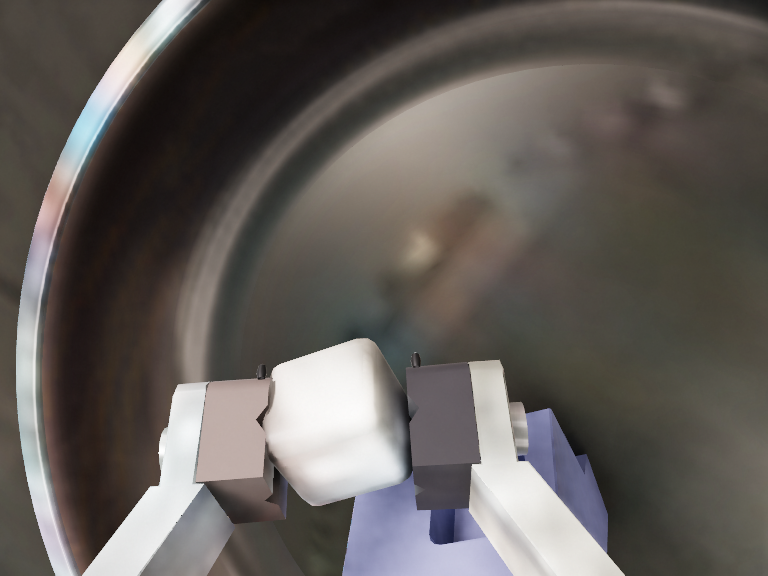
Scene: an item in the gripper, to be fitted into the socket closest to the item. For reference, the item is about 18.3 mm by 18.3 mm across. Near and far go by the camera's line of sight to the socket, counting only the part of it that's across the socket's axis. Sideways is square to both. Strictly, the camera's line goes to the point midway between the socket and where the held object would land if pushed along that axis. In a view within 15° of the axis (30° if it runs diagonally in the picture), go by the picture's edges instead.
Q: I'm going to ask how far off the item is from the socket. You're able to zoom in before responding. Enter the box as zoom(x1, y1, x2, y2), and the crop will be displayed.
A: zoom(290, 266, 600, 576)
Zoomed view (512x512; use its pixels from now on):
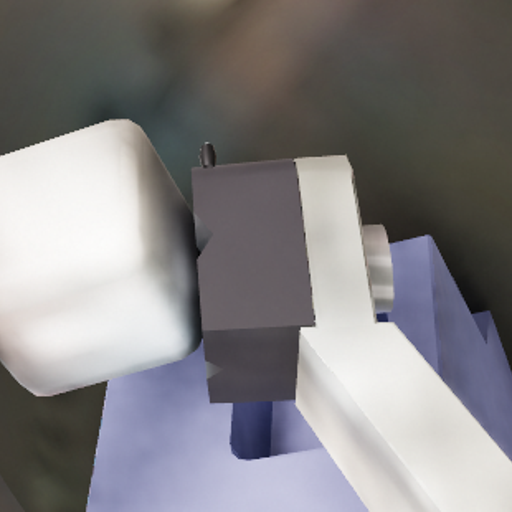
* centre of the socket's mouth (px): (309, 375)
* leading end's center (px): (122, 313)
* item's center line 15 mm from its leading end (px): (55, 218)
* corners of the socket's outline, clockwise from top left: (238, 325), (386, 292), (393, 435), (228, 464)
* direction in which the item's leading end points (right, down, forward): [0.39, 0.71, 0.58]
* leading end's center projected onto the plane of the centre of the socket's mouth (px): (237, 464)
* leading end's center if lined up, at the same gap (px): (207, 219)
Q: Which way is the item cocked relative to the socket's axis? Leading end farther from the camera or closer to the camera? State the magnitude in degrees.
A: farther, 5 deg
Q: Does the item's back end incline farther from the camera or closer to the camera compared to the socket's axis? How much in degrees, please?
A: closer, 5 deg
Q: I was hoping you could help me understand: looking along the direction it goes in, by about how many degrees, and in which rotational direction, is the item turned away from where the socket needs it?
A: 7° counterclockwise
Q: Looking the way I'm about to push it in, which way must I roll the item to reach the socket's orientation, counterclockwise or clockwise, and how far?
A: Clockwise, 7°.
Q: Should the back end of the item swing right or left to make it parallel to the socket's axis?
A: left
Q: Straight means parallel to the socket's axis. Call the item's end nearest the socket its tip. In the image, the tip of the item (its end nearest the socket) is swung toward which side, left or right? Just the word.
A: left
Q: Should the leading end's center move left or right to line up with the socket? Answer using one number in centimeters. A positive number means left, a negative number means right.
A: -1.23
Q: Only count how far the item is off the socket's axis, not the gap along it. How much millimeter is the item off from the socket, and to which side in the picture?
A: 12.3 mm to the left
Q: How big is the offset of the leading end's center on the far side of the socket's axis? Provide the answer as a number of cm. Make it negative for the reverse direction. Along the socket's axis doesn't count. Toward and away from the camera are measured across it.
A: -0.39
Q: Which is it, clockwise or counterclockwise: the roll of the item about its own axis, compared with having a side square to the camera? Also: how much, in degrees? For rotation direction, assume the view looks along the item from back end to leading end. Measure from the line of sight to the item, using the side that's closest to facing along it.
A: clockwise, 27 deg
